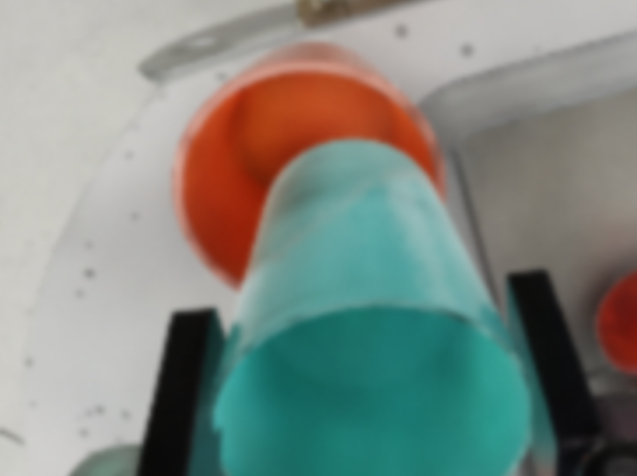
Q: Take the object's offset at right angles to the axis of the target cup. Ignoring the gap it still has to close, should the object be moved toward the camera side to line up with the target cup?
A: Yes

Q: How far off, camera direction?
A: 5 mm too far from the camera.

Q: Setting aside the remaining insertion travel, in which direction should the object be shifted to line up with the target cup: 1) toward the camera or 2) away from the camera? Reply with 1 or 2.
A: 1

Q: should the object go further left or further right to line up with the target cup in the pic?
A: further left

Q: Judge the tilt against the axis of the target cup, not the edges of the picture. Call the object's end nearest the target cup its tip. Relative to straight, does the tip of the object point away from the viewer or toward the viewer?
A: toward
